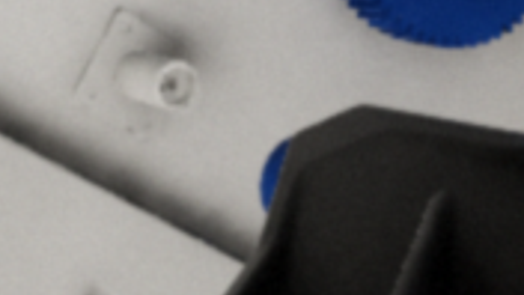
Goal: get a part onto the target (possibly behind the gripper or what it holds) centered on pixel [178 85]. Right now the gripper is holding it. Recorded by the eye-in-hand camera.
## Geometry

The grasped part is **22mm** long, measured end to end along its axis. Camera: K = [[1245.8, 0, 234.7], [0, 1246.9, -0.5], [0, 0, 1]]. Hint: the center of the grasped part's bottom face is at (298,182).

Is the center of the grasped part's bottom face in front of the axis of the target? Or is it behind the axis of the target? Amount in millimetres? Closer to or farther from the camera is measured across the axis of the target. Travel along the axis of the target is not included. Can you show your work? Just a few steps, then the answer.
Leading end at (298,182), target at (178,85)
Gap along the axis ≈ 32.2 mm
Pushed straight on, it lands at (186,144)
Its miss has a component of 25.0 px away from the viewer
Scale that way ≈ 5.21 px/mm
Offset = 25.0 / 5.21 = 4.8 mm
So: Behind, 4.8 mm
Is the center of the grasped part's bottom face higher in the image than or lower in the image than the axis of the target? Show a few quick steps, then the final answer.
Leading end at (298,182), target at (178,85)
Gap along the axis ≈ 32.2 mm
Pushed straight on, it lands at (186,144)
Its miss has a component of 53.6 px toward the bottom of the picture
Scale that way ≈ 6.12 px/mm
Offset = 53.6 / 6.12 = 8.8 mm
So: Lower
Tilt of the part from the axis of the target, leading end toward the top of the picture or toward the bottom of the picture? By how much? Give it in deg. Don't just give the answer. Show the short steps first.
Leading end at (298,182)
10 mm back along its center line: (342,194)
If it were straight, that would be at (340,196)
The difference has a component of 2.3 px toward the top of the picture
At about 7.39 px/mm, that's 2.3 / 7.39 = 0.3 mm
Its rear end leans asin(0.3 / 10) = 2° that way, so its leading end points toward the bottom of the picture
So: Down, 2°
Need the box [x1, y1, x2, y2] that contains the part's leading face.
[257, 133, 338, 231]
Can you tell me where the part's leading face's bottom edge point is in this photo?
(285,230)
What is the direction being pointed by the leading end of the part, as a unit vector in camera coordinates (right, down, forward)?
[-0.55, -0.04, 0.83]
